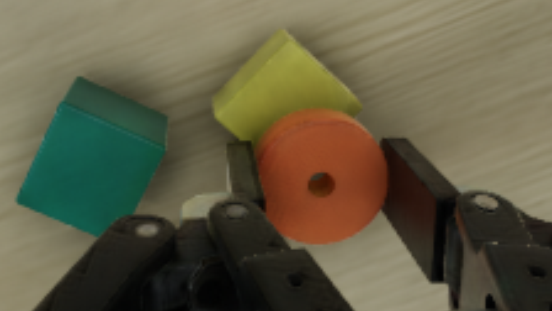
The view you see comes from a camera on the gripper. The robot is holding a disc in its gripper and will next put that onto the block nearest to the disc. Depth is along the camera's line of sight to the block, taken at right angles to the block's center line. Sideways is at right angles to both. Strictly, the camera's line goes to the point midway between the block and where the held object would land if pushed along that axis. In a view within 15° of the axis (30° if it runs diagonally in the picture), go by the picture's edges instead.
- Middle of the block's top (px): [289, 113]
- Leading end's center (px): [314, 168]
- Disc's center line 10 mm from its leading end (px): [322, 183]
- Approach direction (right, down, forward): [-0.02, -0.22, 0.98]
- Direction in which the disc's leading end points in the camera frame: [-0.02, -0.19, 0.98]
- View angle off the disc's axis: 27°
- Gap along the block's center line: 3.6 mm
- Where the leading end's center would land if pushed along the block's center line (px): [311, 162]
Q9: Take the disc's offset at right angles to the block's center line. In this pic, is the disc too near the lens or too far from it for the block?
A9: Too far
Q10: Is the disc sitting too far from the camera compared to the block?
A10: Yes
